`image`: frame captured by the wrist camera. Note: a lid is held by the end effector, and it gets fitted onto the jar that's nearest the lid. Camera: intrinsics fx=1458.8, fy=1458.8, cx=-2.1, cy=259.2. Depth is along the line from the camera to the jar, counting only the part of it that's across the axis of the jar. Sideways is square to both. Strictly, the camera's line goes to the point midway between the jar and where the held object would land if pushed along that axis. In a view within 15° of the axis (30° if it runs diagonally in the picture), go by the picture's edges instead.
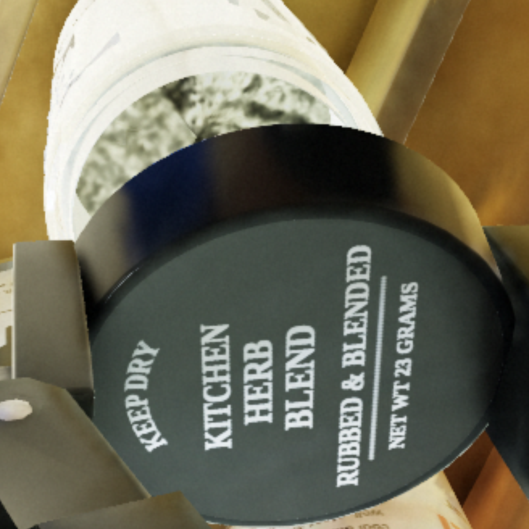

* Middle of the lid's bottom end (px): (270, 298)
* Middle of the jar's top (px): (224, 223)
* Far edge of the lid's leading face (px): (320, 434)
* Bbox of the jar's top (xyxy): [55, 56, 395, 378]
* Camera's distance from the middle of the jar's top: 19.1 cm
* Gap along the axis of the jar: 22 mm
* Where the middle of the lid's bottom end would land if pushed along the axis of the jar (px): (249, 240)

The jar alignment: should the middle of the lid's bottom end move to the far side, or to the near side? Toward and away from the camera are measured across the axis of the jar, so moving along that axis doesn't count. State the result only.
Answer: Near side

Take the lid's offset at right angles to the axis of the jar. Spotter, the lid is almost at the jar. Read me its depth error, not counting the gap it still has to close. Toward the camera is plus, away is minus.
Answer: -3 mm

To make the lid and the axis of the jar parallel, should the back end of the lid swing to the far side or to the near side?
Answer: Near side
